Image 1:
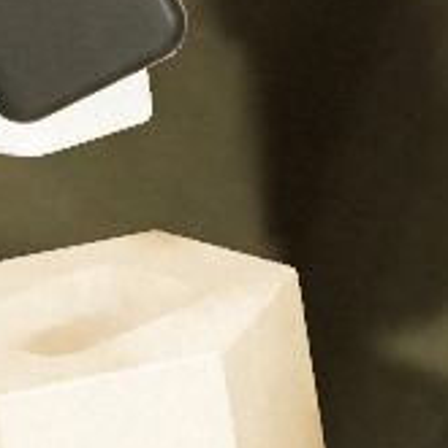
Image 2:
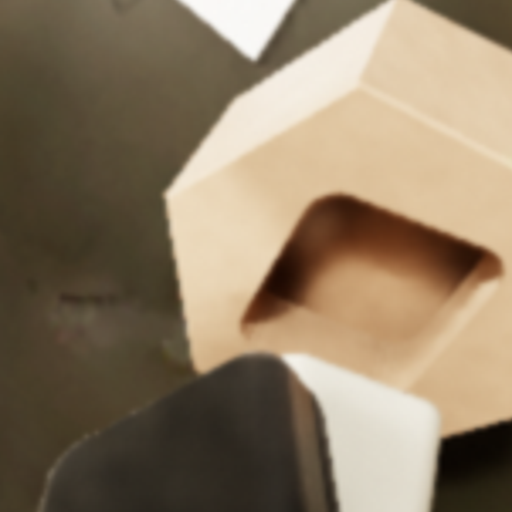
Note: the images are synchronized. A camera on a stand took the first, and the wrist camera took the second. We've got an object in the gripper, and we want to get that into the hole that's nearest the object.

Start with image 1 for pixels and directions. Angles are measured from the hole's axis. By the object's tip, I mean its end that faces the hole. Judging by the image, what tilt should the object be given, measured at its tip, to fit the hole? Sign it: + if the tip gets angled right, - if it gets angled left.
2°
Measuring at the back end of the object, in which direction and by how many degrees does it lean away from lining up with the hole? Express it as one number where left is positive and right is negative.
-2°
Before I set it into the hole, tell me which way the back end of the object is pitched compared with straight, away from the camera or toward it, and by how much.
Away from the camera by 4°
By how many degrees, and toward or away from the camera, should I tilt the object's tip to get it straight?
4 degrees, away from the camera.
